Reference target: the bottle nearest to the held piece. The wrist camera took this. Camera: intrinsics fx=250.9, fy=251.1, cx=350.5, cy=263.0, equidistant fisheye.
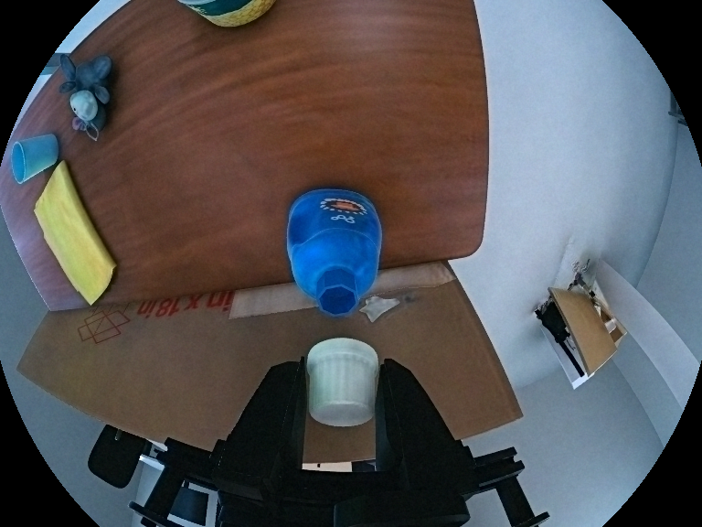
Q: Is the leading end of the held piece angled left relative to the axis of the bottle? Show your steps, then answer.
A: Leading end at (342, 358)
20 mm back along its center line: (342, 406)
If it were straight, that would be at (345, 406)
The difference has a component of 3.9 px left
At about 3.1 px/mm, that's 3.9 / 3.1 = 1.3 mm
Its back end leans asin(1.3 / 20) = 4° that way, so its leading end points right
So: No
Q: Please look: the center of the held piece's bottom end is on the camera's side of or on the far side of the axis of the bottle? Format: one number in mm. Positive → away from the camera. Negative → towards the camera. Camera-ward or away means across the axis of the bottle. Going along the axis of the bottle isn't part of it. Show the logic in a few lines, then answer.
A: Leading end at (342, 358), bottle at (337, 301)
Gap along the axis ≈ 34.2 mm
Pushed straight on, it lands at (339, 300)
Its miss has a component of 0.9 px towards the camera
Scale that way ≈ 1.6 px/mm
Offset = 0.9 / 1.6 = 0.6 mm
So: -0.6
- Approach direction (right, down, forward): [-0.07, -0.53, 0.85]
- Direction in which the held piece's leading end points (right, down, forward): [-0.01, -0.53, 0.85]
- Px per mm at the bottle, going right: 2.1
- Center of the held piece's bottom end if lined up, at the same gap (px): (340, 359)
